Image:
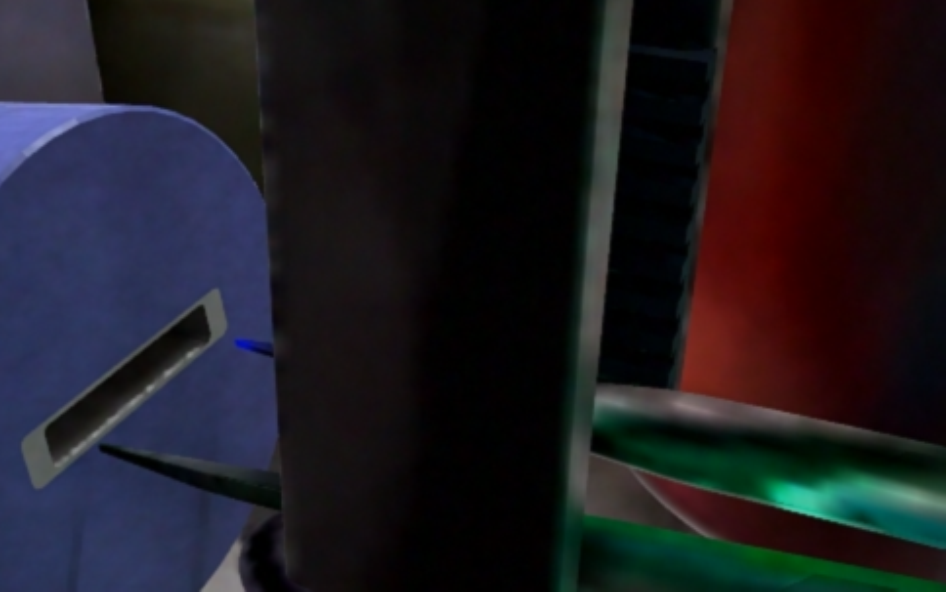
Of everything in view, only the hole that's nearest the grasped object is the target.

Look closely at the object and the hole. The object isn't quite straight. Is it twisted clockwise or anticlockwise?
clockwise
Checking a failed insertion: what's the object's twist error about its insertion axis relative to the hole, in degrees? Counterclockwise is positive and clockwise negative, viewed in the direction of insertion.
-2°
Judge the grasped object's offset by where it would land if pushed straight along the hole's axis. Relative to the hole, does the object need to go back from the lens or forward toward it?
Forward toward the lens, 4.6 mm.
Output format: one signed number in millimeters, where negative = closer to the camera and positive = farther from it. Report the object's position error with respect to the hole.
4.6
